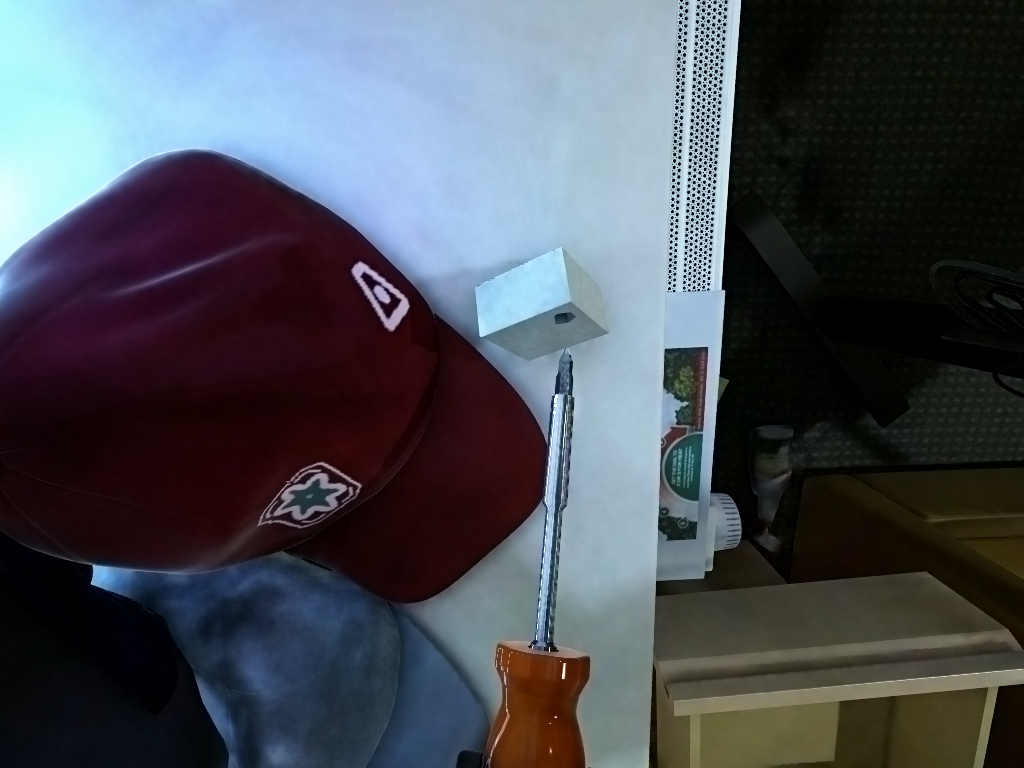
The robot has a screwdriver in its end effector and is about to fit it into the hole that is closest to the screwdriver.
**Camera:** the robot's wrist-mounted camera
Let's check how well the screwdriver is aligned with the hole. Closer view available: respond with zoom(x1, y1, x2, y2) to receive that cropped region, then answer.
zoom(500, 280, 640, 420)
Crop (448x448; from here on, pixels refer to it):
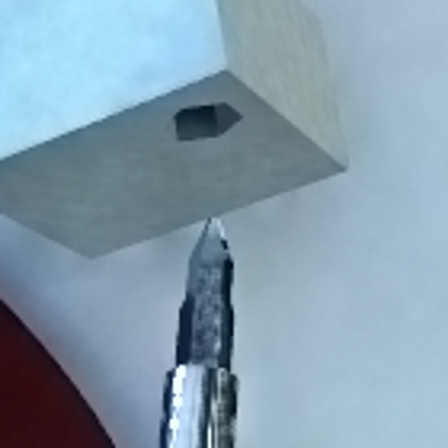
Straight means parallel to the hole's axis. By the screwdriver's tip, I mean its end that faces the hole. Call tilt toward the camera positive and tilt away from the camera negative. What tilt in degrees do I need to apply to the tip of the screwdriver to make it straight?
+5°
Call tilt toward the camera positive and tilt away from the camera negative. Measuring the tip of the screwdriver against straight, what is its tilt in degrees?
-5°
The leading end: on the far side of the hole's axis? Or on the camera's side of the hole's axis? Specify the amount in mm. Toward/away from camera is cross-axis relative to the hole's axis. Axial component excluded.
8.1 mm to the far side
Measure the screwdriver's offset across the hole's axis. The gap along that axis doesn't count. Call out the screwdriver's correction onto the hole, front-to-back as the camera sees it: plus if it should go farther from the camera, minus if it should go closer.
-8.1 mm
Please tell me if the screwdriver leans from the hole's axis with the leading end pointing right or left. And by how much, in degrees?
12° right
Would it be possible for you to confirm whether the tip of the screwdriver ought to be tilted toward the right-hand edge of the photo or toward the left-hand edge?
It ought to be tilted toward the left-hand edge.
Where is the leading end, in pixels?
[214, 219]
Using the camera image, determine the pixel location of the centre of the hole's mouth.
[201, 122]
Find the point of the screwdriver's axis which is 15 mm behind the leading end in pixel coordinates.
[205, 328]
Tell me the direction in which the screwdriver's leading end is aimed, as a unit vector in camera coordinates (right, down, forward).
[0.11, -0.92, 0.38]
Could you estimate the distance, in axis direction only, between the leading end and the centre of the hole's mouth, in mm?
9.7
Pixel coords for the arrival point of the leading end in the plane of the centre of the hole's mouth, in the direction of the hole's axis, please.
[203, 151]
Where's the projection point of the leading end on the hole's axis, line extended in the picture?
[213, 193]
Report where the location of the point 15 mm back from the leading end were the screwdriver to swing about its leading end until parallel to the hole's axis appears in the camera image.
[232, 330]
